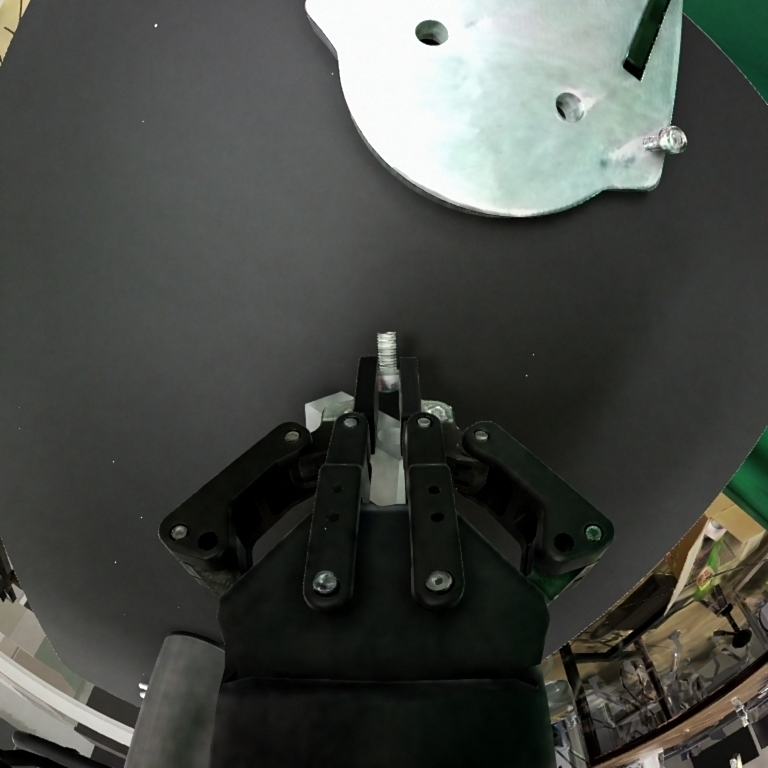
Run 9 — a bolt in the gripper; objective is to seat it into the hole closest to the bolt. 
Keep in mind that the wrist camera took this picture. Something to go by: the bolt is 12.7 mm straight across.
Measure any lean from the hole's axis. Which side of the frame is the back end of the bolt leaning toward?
Left

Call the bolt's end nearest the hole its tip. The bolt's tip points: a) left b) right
b

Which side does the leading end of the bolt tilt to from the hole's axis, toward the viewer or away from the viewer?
toward

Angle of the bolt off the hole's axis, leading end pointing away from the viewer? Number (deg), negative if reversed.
-11
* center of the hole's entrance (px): [393, 435]
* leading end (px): [388, 389]
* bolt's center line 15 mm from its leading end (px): [387, 354]
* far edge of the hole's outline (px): [393, 427]
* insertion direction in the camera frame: [-0.04, 0.91, 0.41]
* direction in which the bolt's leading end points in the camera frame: [0.03, 0.97, 0.22]
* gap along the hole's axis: 21.7 mm
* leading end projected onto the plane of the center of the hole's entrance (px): [386, 432]
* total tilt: 12°
